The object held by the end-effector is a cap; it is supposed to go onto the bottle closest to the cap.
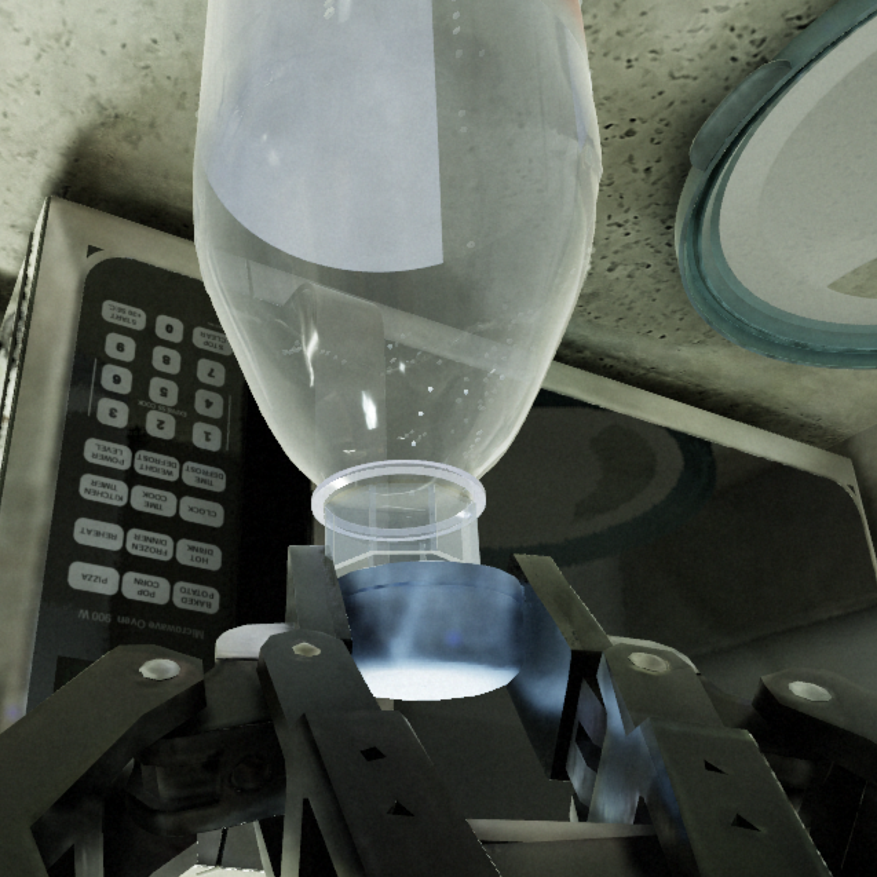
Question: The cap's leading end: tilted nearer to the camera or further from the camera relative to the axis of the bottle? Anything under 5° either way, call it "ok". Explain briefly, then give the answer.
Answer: If it were straight, the cap would be seen about 69° from end-on
It's seen about 72° from end-on
Its tail end leans 72 - 69 = 3° further from the camera, so its leading end points nearer to the camera
=> ok
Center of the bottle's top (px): (401, 581)
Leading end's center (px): (421, 589)
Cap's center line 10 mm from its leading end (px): (423, 648)
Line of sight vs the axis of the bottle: 68°
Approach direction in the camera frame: [0.03, -0.91, 0.41]
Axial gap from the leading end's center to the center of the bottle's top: 1.6 mm
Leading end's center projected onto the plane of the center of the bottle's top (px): (420, 581)
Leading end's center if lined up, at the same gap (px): (401, 589)
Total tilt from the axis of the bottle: 3°
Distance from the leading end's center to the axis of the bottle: 3.3 mm
